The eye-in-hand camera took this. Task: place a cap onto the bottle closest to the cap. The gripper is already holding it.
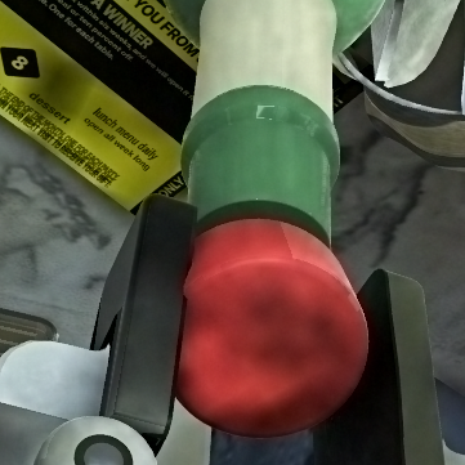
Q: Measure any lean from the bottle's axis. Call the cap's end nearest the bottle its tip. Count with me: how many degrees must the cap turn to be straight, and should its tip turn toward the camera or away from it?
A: 25 degrees, toward the camera.

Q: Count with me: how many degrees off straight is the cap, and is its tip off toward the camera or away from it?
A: 25 degrees, away from the camera.

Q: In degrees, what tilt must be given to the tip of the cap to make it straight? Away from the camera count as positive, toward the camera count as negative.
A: -25°

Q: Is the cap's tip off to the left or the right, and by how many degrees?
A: The left, 6°
